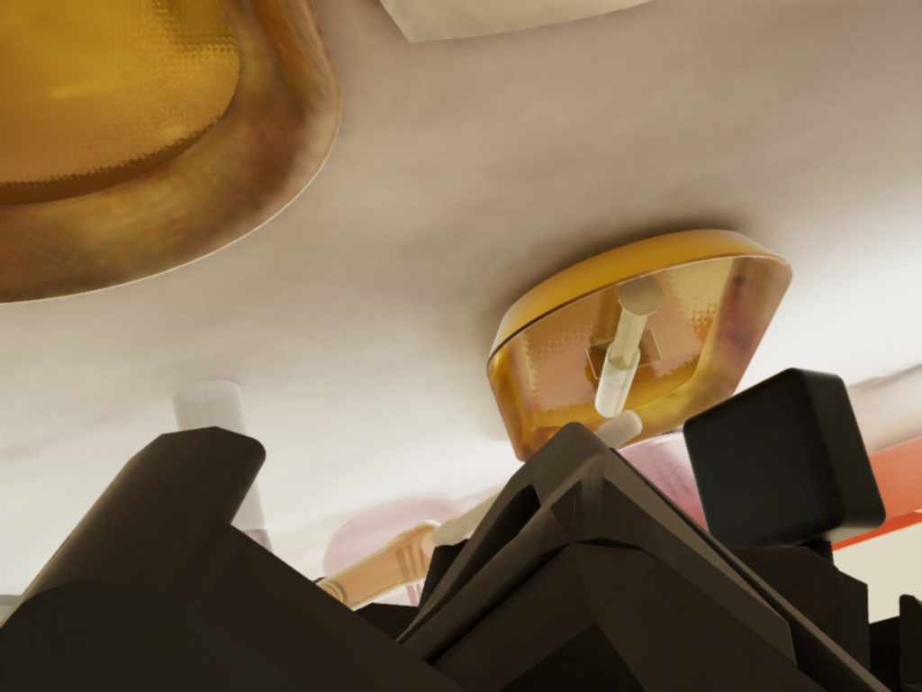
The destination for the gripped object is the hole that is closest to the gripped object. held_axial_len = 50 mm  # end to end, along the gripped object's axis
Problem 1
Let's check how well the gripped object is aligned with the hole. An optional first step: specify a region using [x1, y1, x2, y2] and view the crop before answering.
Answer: [380, 480, 500, 600]
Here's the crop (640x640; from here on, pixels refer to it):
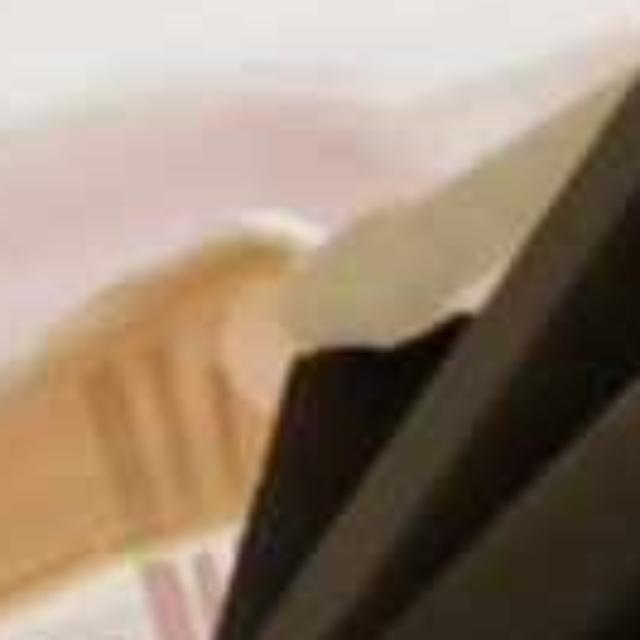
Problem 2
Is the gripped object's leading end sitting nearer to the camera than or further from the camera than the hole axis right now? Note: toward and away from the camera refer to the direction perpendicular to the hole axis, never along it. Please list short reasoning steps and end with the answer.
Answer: Leading end at (328, 313), hole at (283, 351)
Gap along the axis ≈ 0.3 mm
Pushed straight in, it lands at (322, 317)
Its miss has a component of 52.2 px further from the camera
Scale that way ≈ 24.96 px/mm
Offset = 52.2 / 24.96 = 2.1 mm
Answer: Further
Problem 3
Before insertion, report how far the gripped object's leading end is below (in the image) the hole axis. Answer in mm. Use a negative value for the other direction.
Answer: -0.3
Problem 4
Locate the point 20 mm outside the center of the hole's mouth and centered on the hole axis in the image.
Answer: (633, 129)
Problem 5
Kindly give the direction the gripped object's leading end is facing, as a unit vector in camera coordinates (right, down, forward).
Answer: [-0.54, 0.45, 0.71]
